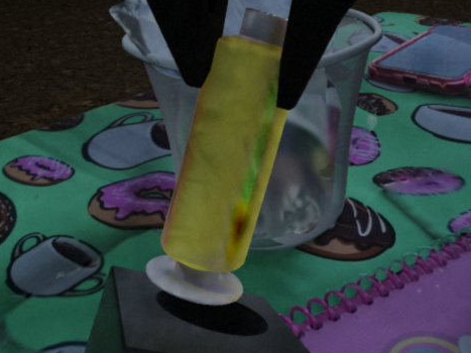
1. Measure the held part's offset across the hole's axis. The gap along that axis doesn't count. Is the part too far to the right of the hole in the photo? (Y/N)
N
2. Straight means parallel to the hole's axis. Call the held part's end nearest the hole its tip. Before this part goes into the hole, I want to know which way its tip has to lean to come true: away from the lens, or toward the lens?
Toward the lens
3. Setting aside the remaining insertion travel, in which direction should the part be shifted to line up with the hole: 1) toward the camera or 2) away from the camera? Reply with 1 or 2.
2
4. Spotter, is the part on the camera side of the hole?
Yes
